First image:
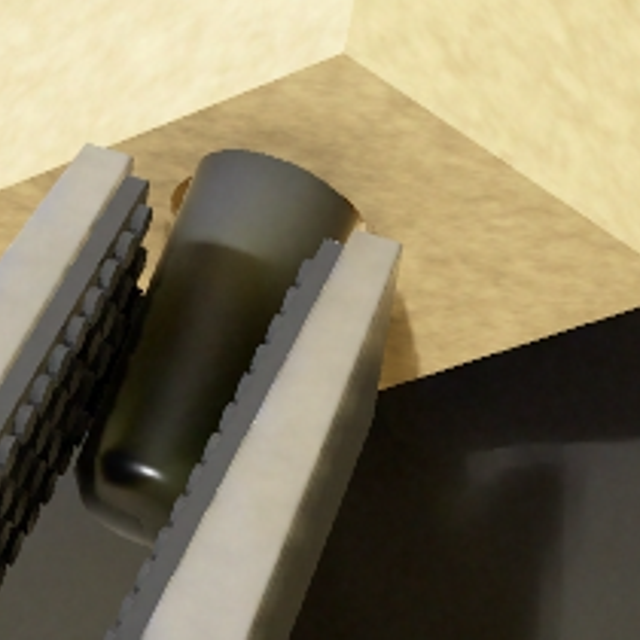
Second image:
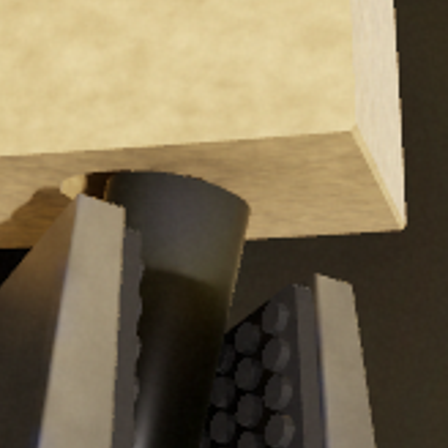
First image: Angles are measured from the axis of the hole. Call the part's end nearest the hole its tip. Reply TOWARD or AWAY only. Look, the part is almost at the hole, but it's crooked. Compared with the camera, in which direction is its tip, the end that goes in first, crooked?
TOWARD
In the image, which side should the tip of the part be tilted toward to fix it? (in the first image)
Left
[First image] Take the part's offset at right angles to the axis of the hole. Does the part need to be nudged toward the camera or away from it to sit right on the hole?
Away from it
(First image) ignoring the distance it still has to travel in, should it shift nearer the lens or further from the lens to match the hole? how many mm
further from the lens, 7.5 mm
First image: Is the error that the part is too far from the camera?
No
